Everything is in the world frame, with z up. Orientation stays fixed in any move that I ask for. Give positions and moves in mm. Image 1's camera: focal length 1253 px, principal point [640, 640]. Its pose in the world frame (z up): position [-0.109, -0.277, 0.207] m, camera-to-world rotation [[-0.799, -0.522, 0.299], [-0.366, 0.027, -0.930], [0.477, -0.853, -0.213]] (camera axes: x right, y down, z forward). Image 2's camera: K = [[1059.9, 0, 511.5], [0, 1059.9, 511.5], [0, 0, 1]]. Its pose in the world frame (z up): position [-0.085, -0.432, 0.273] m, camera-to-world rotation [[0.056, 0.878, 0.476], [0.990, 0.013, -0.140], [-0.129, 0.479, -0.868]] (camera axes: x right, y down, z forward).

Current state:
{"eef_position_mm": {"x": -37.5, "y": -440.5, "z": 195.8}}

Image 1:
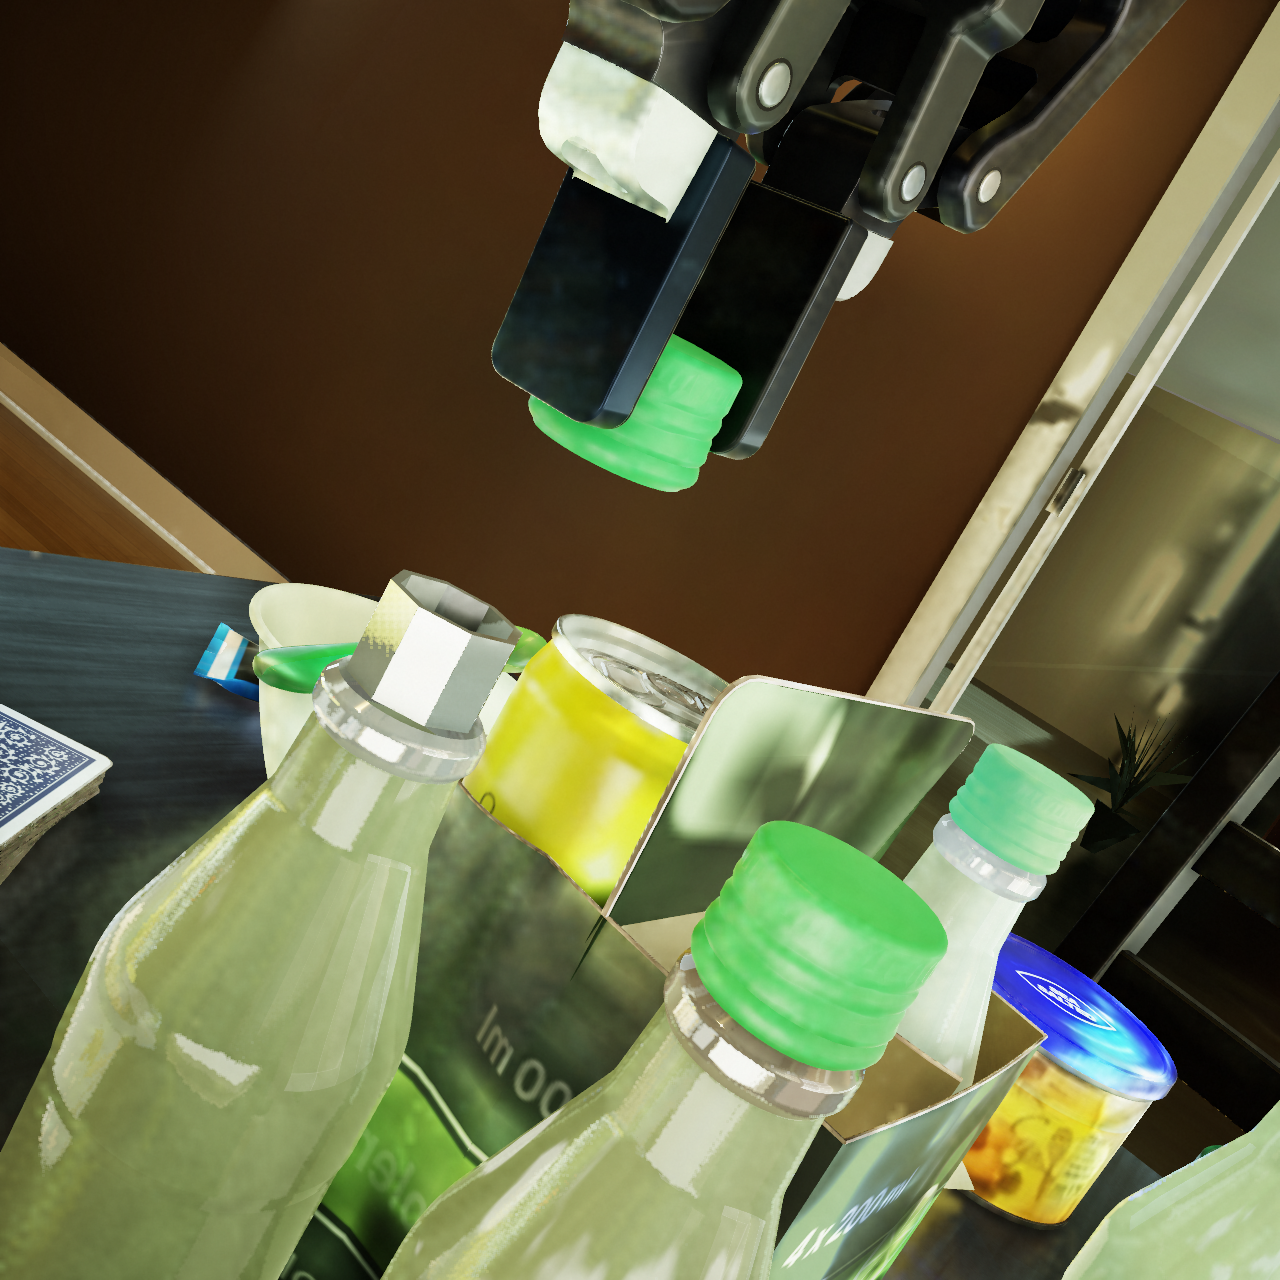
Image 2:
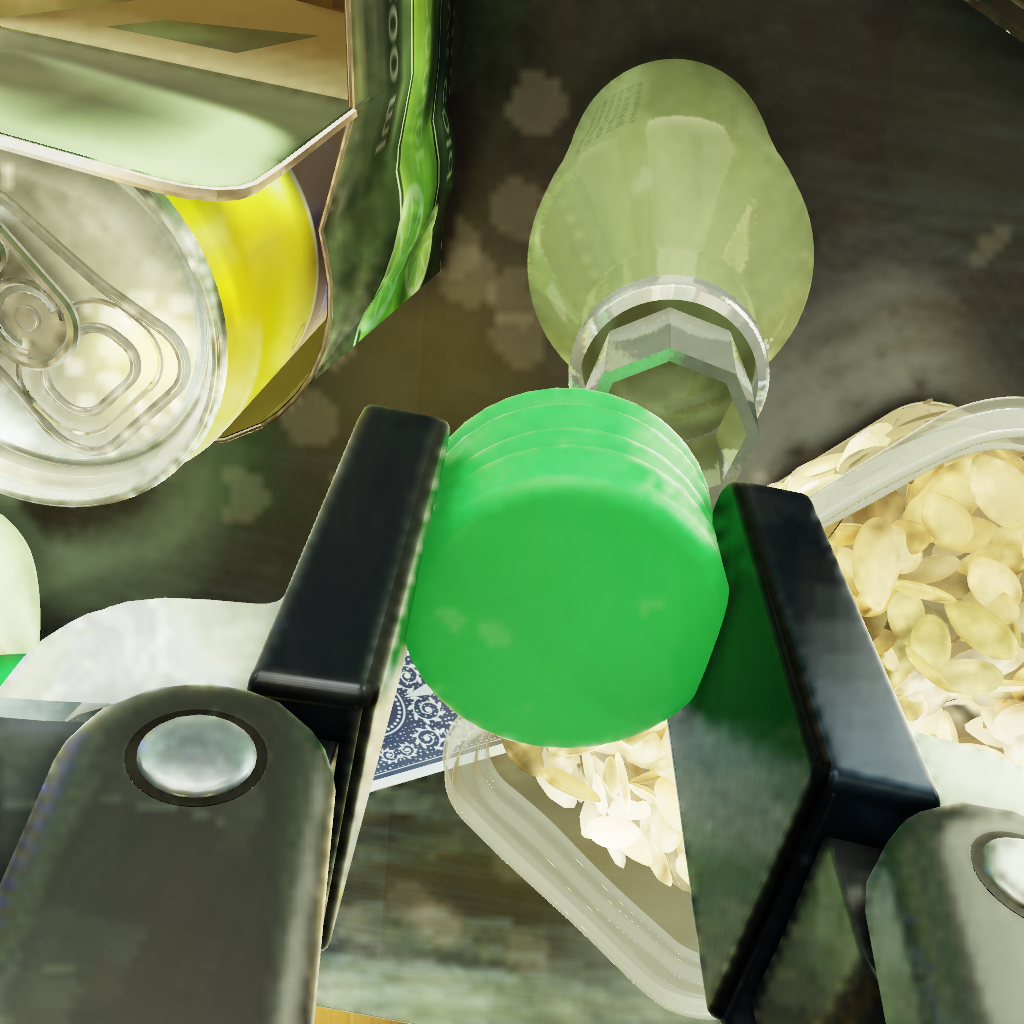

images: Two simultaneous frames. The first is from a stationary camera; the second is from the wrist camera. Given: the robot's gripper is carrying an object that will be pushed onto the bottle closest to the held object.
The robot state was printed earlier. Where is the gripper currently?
{"x": -37.5, "y": -440.5, "z": 195.8}
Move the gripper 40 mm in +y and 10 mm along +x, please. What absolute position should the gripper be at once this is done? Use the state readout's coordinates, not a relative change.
{"x": -27.5, "y": -400.5, "z": 195.8}
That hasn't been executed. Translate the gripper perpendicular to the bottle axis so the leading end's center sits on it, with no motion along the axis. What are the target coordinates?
{"x": -32.6, "y": -431.2, "z": 195.8}
